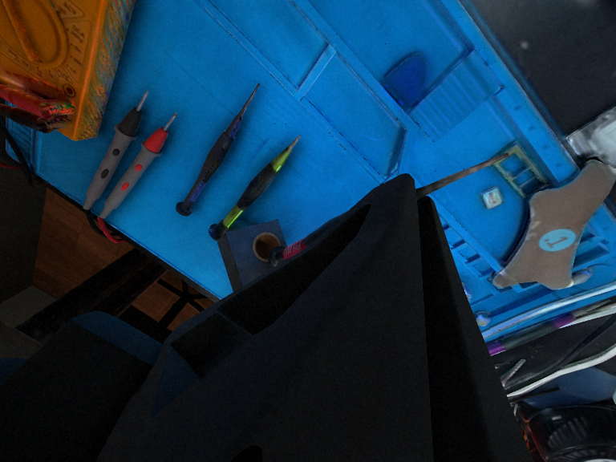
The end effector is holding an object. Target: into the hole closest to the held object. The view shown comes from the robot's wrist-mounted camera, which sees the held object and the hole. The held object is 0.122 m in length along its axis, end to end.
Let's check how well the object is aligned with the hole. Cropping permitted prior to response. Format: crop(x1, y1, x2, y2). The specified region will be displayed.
crop(230, 210, 330, 310)
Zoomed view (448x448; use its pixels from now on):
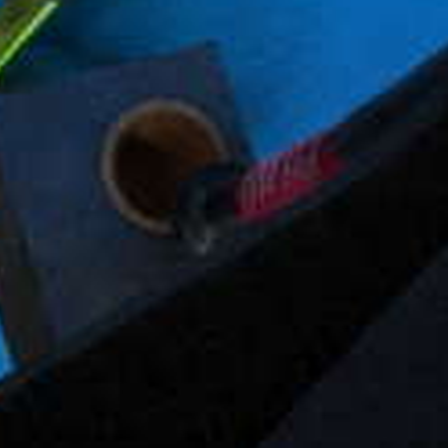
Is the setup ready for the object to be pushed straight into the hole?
Not yet. Tilt the object's rear end 2.2° down in the image and 5.3° towards the camera, pivoting on its leading end. Move the object 9.6 mm up in the image and 1.8 mm towards the camera. Then push it straight in.
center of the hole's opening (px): x=168, y=165
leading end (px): x=212, y=217
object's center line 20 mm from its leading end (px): x=276, y=188
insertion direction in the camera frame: [-0.47, 0.22, 0.85]
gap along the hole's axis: 3.6 mm
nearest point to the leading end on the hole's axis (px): x=176, y=161
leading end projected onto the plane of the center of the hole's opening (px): x=203, y=220
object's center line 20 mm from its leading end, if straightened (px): x=267, y=199
